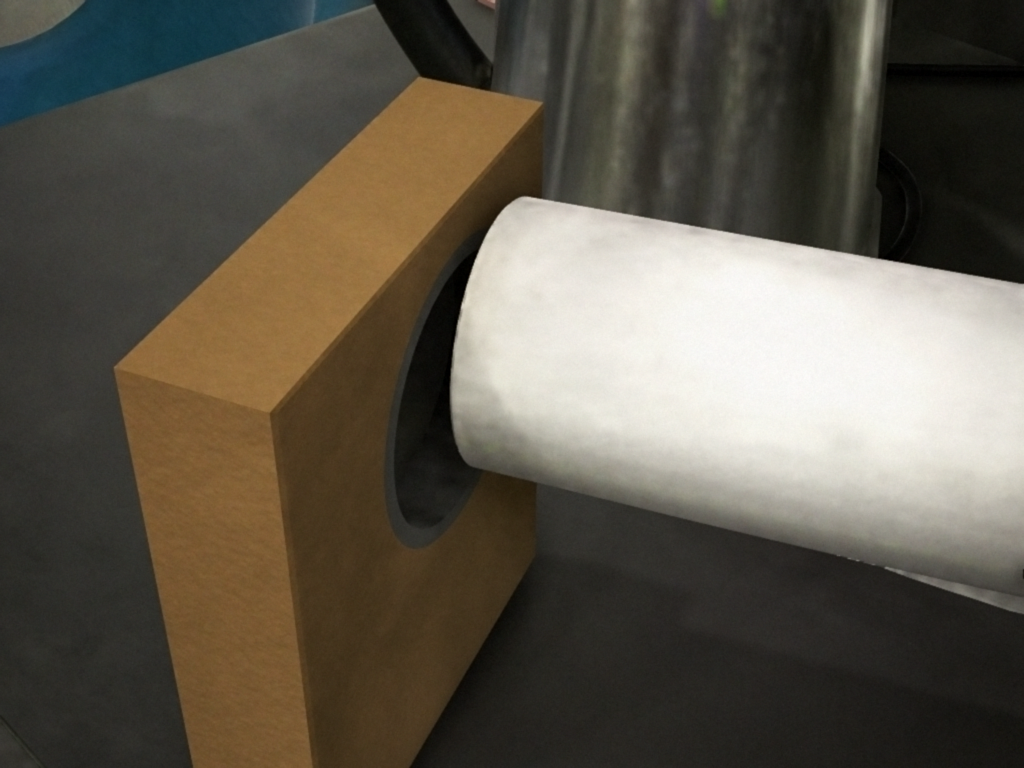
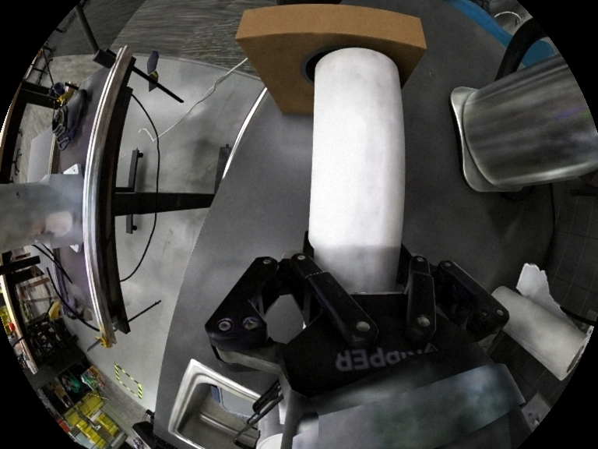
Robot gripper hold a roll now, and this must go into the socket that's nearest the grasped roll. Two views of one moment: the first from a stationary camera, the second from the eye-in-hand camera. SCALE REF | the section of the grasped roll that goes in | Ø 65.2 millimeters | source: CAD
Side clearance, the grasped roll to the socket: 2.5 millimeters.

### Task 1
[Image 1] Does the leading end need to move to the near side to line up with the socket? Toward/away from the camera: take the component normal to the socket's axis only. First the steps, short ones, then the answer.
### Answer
Image 1: leading end at (499, 332), socket at (459, 389)
Image 2: leading end at (356, 73), socket at (346, 73)
Let g be the gap along the axis, d the offset away from image 1's camera, and s the offset downward in image 1
s ≈ -15.6 mm
In image 1 it looks 5.8 mm out along the axis: 0.94 g + 0.34 d + 0.01 s = 5.8
In image 2 it looks 8.0 mm across the axis (right is positive): 0.74 d - 0.67 s = 8.0
Solving: g = 7.5 mm, d = -3.3 mm
Answer: No
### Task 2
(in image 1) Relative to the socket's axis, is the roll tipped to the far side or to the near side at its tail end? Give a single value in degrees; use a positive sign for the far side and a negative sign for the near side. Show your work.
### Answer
If it were straight, the roll would be seen about 71° from end-on
It's seen about 73° from end-on
Its tail end leans 73 - 71 = 2° to the far side, so its leading end points to the near side
Answer: 2
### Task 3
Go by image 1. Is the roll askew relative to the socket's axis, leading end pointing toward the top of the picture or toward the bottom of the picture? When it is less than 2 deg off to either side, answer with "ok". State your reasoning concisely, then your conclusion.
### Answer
Leading end at (499, 332)
50 mm back along its center line: (705, 373)
If it were straight, that would be at (701, 384)
The difference has a component of 11.9 px toward the top of the picture
At about 4.4 px/mm, that's 11.9 / 4.4 = 2.7 mm
Its tail end leans asin(2.7 / 50) = 3° that way, so its leading end points toward the bottom of the picture
Answer: Down
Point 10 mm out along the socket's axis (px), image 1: (497, 399)
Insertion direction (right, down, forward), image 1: [-0.92, -0.25, 0.31]
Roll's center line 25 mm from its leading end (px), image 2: (357, 99)
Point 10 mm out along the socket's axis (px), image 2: (345, 83)
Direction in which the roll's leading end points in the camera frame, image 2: [0.04, -0.99, -0.09]
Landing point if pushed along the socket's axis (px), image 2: (356, 65)
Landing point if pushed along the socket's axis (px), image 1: (471, 325)
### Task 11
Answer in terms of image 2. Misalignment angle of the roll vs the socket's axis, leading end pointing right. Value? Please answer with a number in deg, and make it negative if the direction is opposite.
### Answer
-3
